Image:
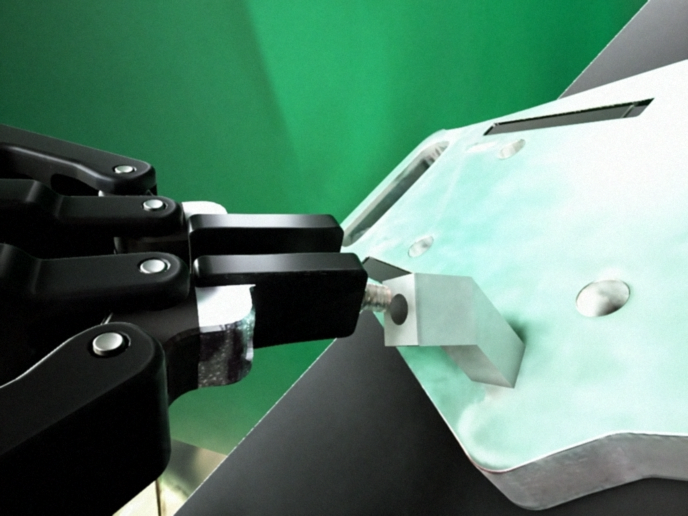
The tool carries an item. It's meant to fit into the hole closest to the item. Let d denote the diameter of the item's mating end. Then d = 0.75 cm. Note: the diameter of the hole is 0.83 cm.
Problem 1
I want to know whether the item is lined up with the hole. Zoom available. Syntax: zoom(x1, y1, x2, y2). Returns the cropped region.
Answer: zoom(330, 250, 430, 350)
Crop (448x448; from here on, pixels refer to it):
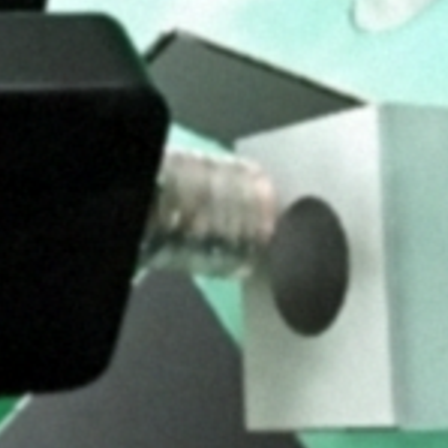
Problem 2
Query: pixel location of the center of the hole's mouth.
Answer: x=308, y=266
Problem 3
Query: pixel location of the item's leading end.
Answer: x=235, y=219
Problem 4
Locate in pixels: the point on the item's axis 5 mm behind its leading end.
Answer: x=171, y=209
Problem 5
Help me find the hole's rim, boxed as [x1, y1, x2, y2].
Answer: [269, 195, 350, 337]
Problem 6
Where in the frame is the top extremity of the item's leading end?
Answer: x=241, y=159
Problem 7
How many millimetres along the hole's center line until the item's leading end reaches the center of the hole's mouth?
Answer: 0.8 mm
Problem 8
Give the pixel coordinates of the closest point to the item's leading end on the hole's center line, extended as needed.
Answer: x=297, y=265
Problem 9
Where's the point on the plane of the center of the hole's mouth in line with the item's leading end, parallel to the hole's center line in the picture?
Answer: x=246, y=220
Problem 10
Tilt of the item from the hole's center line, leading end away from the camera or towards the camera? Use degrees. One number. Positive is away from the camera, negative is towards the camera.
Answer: 6.1
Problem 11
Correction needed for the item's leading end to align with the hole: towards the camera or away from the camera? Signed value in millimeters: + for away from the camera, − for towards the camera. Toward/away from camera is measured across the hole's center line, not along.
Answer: -6.9
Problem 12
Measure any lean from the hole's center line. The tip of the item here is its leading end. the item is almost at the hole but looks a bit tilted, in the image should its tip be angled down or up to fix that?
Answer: its tip should be angled up.
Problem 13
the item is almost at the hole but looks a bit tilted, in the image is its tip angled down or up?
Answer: its tip is angled down.
